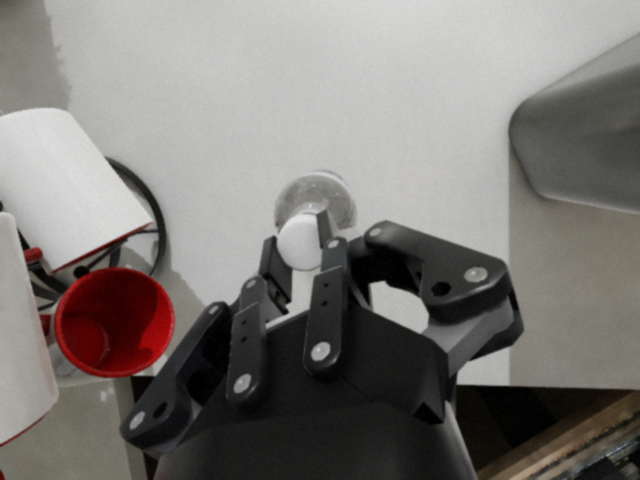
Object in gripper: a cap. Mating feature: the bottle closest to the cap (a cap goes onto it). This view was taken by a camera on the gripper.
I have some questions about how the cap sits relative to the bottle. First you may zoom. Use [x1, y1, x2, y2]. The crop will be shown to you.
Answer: [270, 180, 380, 290]
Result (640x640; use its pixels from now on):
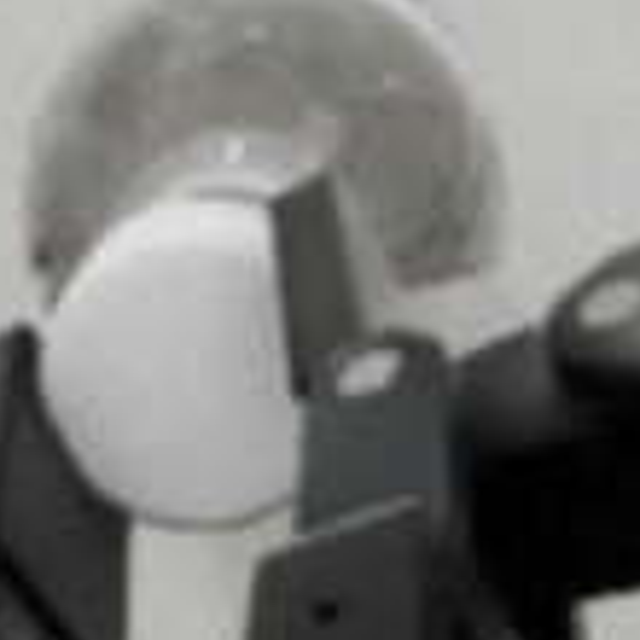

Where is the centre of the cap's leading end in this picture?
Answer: (209, 347)

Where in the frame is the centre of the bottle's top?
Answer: (236, 278)

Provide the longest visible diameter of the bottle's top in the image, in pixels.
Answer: 283

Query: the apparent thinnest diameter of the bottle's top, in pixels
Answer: 273

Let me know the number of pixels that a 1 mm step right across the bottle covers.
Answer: 8.8

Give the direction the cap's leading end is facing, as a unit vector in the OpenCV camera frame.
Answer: [0.05, -0.24, 0.97]

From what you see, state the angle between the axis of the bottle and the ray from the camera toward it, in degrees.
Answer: 12

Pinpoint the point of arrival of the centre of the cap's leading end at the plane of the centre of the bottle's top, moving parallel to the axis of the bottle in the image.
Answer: (230, 293)

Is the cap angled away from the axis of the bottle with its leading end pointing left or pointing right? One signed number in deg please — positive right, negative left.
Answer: 0

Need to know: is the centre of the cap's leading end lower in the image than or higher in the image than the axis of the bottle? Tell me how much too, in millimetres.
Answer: 1.7 mm lower

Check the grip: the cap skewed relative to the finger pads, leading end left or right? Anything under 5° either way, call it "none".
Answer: none
